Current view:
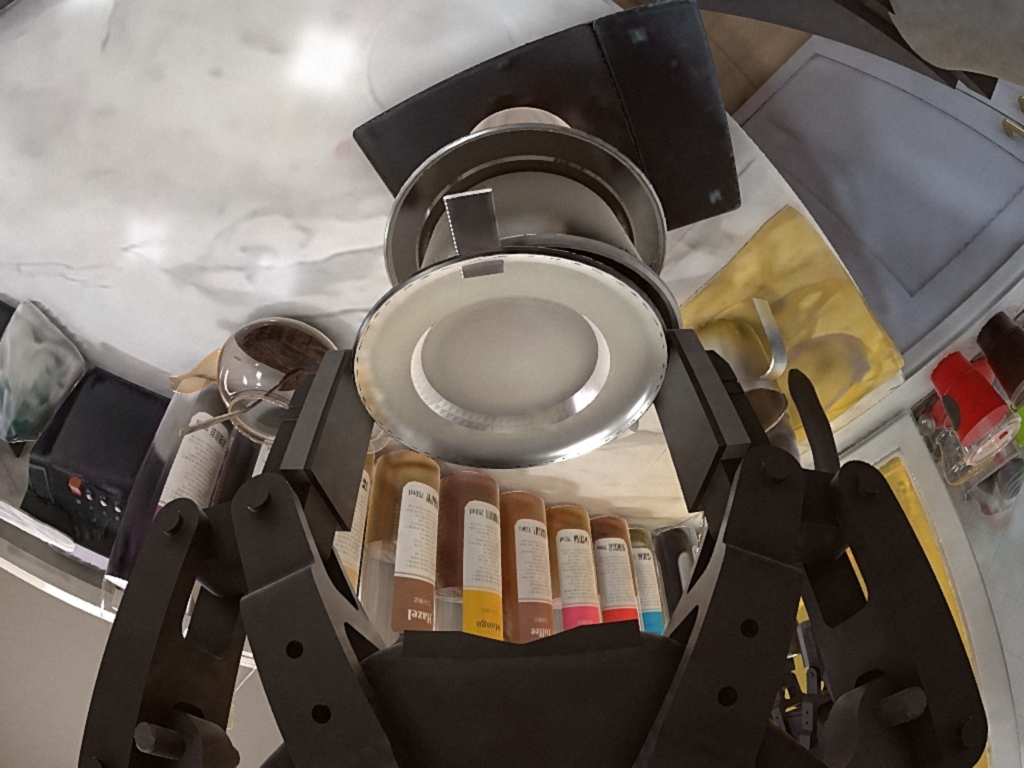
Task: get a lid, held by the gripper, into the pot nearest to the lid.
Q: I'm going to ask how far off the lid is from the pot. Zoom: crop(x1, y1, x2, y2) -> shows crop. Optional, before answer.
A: crop(250, 0, 860, 610)
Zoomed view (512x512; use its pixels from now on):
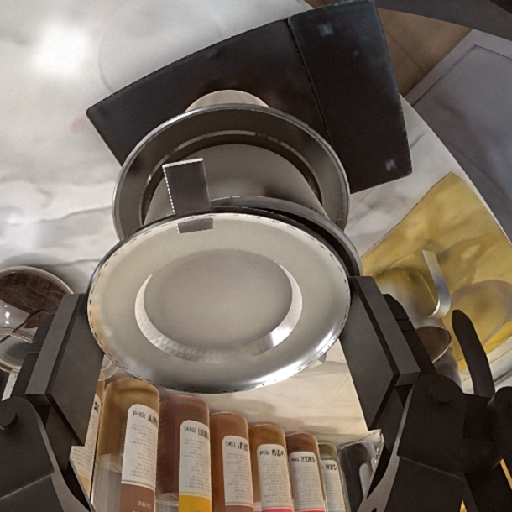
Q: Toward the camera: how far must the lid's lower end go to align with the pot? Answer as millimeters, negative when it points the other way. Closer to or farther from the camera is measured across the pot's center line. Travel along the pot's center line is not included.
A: -5.9
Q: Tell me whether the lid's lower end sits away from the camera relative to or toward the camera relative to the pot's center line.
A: Toward
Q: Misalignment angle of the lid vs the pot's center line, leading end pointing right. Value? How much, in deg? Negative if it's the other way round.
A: 0
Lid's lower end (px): (218, 300)
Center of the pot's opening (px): (242, 309)
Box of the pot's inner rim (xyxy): [125, 209, 356, 374]
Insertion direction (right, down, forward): [-0.04, -0.75, 0.66]
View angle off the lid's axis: 46°
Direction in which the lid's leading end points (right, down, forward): [-0.04, -0.76, 0.65]
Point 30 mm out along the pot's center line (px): (251, 397)
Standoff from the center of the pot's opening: 1.0 mm
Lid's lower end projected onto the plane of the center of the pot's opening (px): (217, 297)
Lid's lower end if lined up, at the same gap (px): (243, 312)
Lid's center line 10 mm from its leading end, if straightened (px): (219, 326)
